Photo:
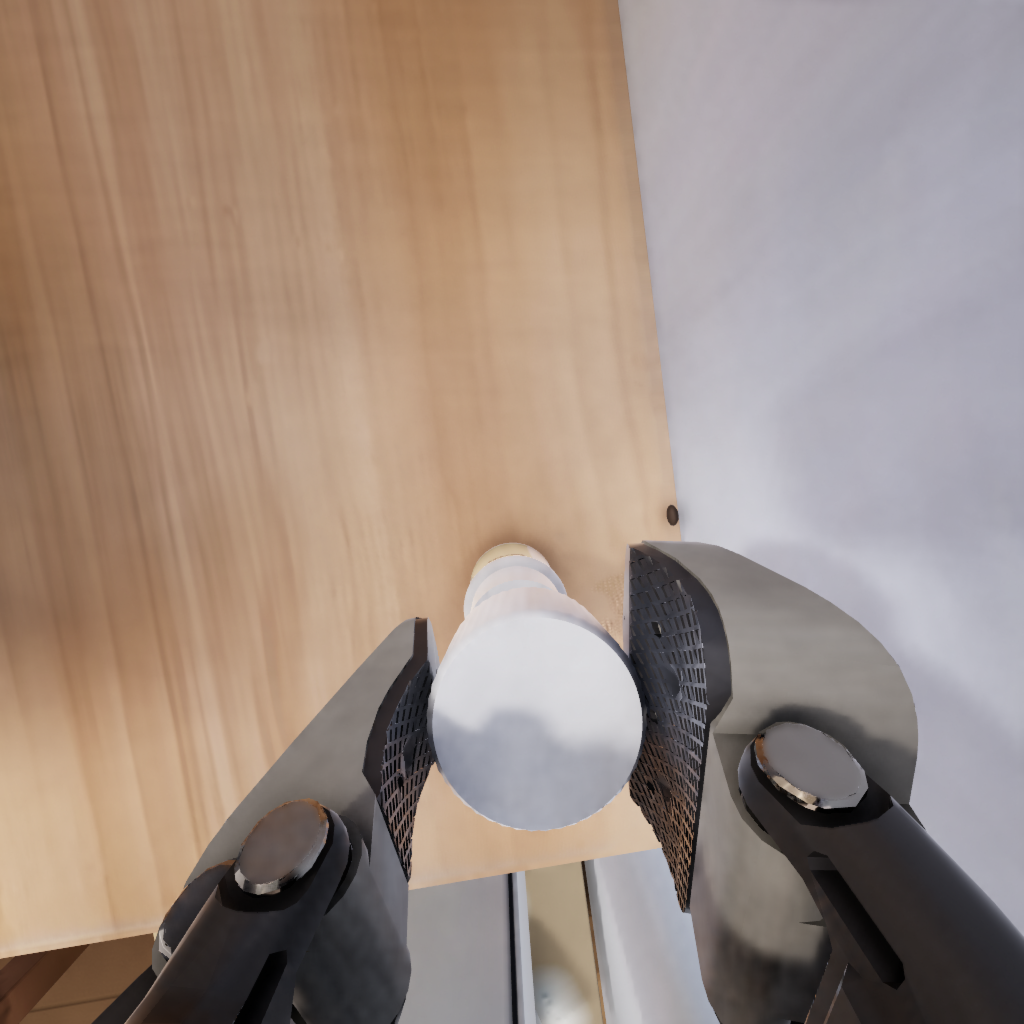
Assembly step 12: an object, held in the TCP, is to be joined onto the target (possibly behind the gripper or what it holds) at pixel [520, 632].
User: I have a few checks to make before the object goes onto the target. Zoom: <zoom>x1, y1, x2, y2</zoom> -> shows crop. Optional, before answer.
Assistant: <zoom>400, 520, 690, 810</zoom>
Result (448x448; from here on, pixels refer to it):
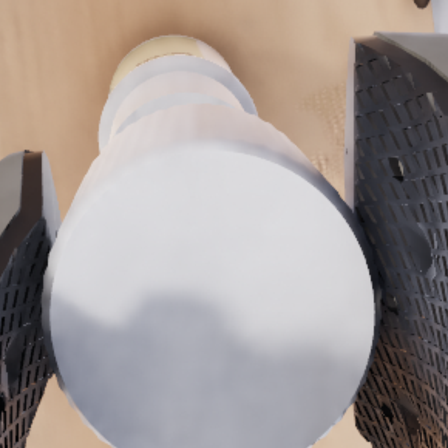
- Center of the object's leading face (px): [200, 232]
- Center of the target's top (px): [186, 174]
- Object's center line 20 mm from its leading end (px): [210, 296]
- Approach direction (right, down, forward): [-0.04, -0.05, 1.00]
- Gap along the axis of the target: 33 mm
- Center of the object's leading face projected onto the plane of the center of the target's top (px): [187, 159]
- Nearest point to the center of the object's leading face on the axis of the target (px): [199, 252]
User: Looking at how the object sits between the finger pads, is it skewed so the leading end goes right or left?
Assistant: Left
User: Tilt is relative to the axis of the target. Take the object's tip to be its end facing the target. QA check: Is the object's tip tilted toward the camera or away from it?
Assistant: The tip is tilted 4° away from the camera.
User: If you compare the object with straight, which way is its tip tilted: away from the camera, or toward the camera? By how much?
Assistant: Away from the camera, 4 degrees
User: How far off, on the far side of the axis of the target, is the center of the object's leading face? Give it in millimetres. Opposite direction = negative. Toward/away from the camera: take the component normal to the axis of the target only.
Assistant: -3
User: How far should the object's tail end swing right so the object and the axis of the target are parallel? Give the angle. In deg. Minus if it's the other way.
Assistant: 1
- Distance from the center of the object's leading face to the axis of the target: 3 mm
